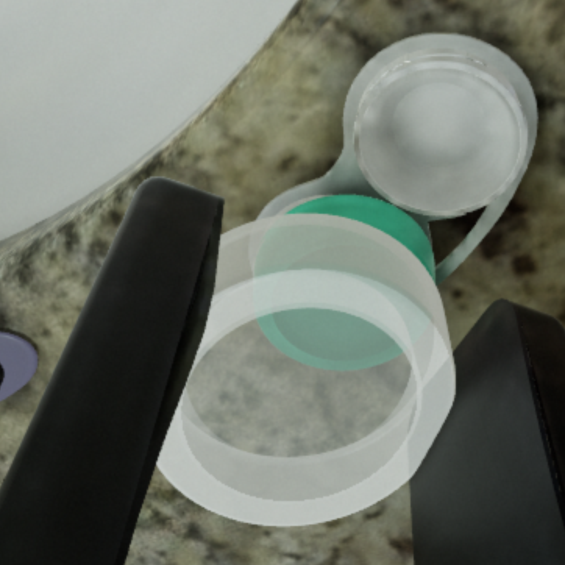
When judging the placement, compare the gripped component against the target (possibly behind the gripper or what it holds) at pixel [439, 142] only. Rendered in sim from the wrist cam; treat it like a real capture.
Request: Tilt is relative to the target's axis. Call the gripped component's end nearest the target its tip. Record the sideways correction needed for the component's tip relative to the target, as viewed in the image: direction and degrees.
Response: Right, 11°
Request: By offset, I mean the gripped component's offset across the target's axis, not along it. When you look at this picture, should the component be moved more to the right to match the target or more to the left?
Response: right
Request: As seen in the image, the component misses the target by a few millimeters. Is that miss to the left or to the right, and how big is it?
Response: To the left, 15 mm
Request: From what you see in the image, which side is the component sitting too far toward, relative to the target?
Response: The left
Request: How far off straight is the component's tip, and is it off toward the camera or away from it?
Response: 6°, away from the camera
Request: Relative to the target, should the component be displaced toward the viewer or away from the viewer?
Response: Toward the viewer
